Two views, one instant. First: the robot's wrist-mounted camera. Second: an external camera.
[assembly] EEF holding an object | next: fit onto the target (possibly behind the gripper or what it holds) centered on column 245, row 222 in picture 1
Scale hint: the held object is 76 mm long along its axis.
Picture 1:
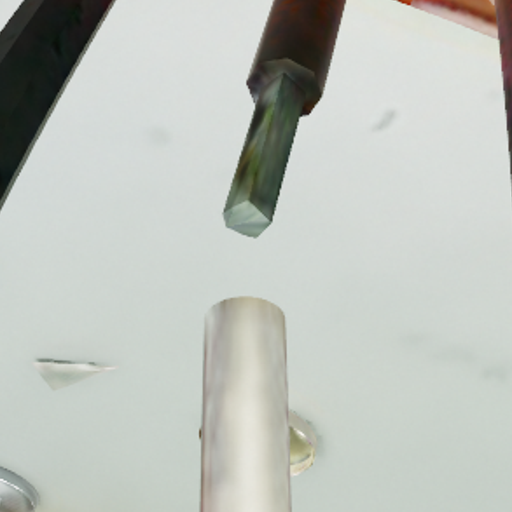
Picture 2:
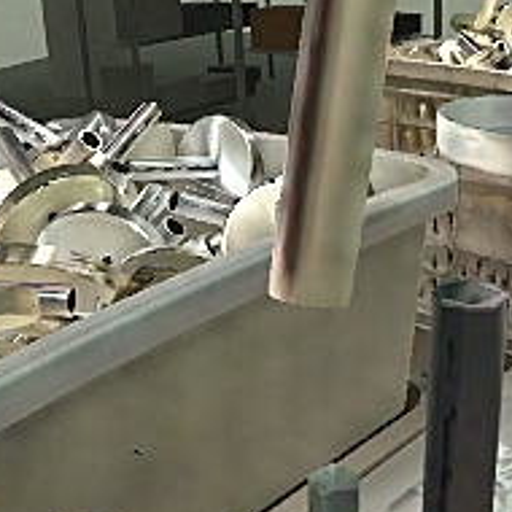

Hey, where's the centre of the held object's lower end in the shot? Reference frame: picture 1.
(244, 320)

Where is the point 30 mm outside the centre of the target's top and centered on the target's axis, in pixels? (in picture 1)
(203, 353)

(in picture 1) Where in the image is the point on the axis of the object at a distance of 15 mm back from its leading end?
(245, 405)

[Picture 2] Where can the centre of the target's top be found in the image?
(334, 476)

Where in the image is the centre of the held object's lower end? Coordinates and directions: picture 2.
(309, 297)

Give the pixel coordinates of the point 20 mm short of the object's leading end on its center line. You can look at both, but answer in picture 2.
(327, 166)

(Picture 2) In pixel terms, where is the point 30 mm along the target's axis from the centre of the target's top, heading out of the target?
(331, 301)

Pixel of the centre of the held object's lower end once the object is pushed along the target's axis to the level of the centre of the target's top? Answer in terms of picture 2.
(314, 449)

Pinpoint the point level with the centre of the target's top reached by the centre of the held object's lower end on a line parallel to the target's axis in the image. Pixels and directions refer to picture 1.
(280, 201)

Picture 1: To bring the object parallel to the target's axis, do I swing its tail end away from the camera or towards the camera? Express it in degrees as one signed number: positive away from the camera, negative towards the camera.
-1

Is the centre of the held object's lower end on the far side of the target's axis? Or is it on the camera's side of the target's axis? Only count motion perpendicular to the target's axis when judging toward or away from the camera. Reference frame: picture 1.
camera's side
